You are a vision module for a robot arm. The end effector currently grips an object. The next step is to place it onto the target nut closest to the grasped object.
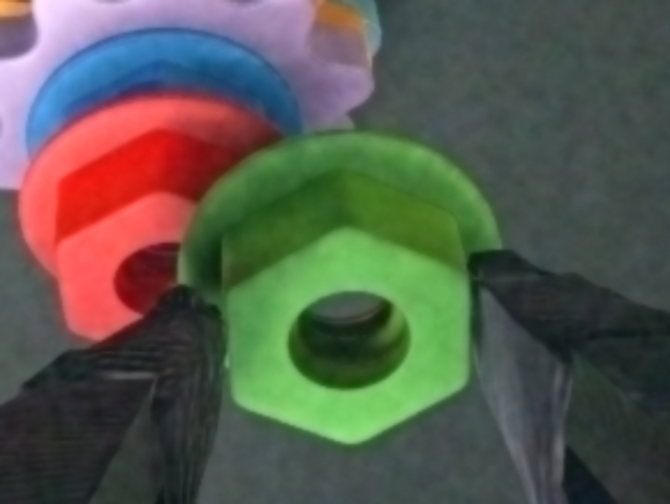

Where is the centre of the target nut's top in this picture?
[169, 283]
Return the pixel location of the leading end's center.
[339, 263]
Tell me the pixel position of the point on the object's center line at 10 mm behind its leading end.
[346, 322]
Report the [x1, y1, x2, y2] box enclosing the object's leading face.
[178, 124, 499, 388]
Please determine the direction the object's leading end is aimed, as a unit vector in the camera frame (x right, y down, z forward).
[-0.08, -0.44, 0.90]
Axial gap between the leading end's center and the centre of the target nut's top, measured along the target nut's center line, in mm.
5 mm
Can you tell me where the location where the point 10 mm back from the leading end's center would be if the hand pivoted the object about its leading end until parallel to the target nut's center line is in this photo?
[349, 336]
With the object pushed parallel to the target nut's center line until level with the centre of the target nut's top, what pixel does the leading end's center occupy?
[335, 231]
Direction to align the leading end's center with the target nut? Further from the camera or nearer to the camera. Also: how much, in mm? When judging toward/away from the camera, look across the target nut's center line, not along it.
Further, 6 mm
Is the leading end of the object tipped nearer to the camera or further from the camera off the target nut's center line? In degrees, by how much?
Further, 11.1 deg
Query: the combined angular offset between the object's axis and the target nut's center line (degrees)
11.2 deg
